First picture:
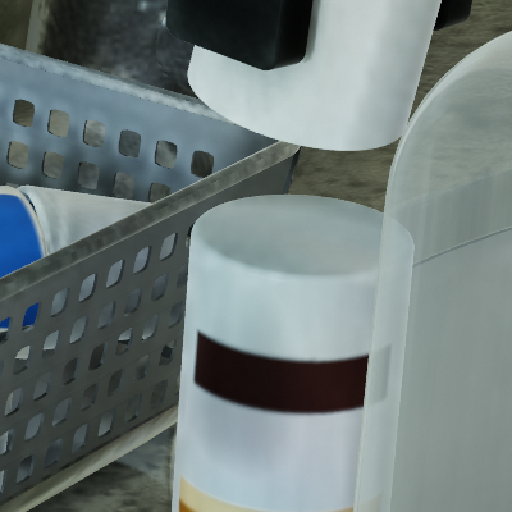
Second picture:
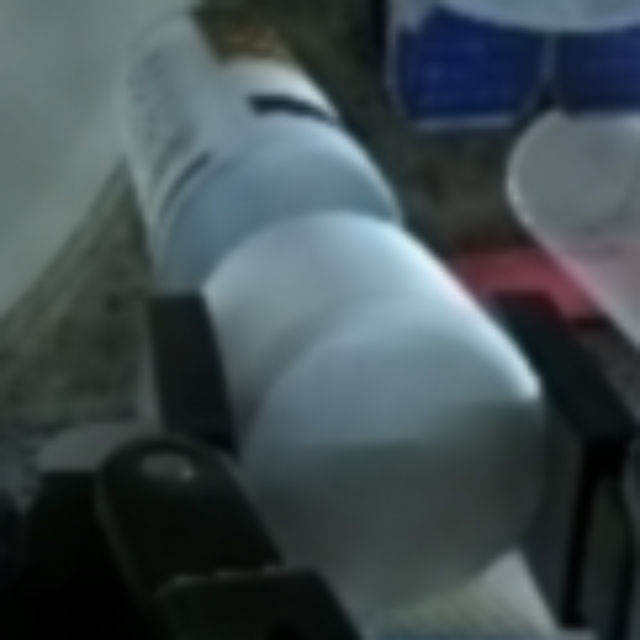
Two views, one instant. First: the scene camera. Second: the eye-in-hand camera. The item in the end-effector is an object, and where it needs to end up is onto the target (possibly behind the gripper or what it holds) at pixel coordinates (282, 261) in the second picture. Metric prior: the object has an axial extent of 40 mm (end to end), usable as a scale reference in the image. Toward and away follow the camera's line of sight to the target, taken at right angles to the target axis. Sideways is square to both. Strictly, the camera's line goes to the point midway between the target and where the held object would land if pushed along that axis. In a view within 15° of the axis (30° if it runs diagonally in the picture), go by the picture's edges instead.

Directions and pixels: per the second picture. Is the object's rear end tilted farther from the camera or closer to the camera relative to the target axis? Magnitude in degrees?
10 degrees closer

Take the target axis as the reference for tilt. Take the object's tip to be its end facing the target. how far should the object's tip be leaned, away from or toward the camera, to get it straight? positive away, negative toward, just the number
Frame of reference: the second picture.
-10°

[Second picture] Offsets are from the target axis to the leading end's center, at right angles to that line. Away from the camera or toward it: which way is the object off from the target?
away
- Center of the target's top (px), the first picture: [304, 232]
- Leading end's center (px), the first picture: [297, 99]
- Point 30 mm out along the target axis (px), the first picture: [320, 46]
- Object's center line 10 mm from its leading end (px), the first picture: [313, 39]
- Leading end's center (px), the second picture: [323, 344]
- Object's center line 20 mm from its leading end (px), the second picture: [351, 397]
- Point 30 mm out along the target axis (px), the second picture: [328, 359]
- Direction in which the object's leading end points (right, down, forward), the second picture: [-0.02, -0.23, 0.97]
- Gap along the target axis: 21.3 mm
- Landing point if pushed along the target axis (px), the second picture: [291, 276]
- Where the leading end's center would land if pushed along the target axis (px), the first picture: [286, 230]
